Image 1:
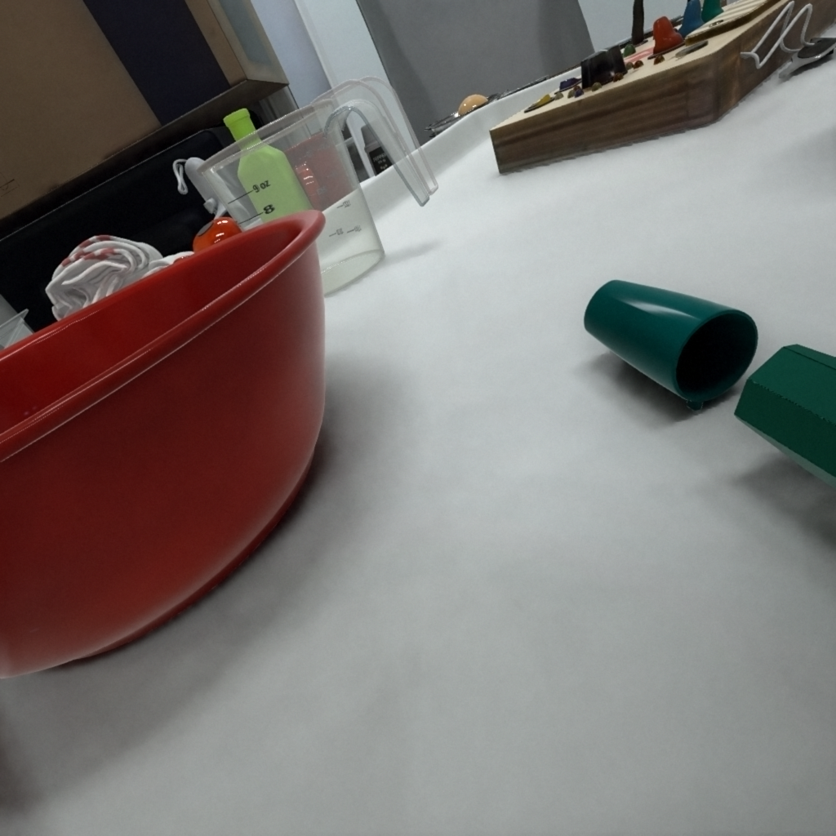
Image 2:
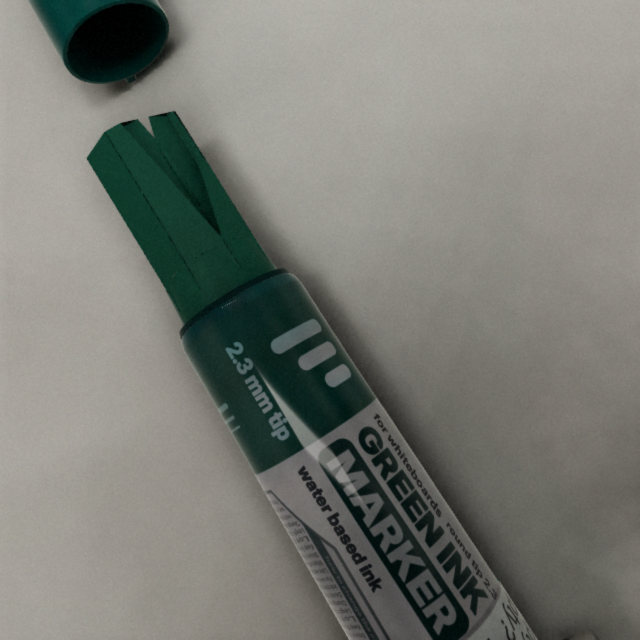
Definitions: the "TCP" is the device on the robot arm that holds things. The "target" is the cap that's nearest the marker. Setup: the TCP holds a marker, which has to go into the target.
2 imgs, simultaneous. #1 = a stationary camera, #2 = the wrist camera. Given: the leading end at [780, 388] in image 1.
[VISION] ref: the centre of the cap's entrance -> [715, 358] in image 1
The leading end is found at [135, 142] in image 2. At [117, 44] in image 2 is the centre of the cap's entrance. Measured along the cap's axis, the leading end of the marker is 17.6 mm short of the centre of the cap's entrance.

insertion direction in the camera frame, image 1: [-0.24, -0.46, 0.85]
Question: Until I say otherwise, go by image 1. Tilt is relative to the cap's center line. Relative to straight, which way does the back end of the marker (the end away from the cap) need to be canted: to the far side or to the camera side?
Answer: Camera side
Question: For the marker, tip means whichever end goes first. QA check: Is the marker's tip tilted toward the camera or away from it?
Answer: The tip is tilted 3° toward the camera.
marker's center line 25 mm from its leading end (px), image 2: [221, 282]
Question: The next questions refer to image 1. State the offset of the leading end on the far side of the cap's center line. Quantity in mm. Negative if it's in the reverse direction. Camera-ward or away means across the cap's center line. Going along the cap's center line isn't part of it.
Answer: -6
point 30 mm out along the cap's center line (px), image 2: [209, 199]
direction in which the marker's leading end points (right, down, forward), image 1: [-0.26, -0.51, 0.82]
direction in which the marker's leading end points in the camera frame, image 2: [-0.53, -0.84, 0.08]
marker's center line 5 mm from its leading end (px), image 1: [812, 404]
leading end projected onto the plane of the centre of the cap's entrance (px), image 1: [693, 348]
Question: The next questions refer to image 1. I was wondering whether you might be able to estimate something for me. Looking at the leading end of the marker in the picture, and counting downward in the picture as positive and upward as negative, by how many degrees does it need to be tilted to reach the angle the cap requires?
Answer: +2°
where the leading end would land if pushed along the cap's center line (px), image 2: [81, 50]
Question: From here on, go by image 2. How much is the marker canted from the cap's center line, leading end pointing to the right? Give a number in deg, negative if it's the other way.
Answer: -1
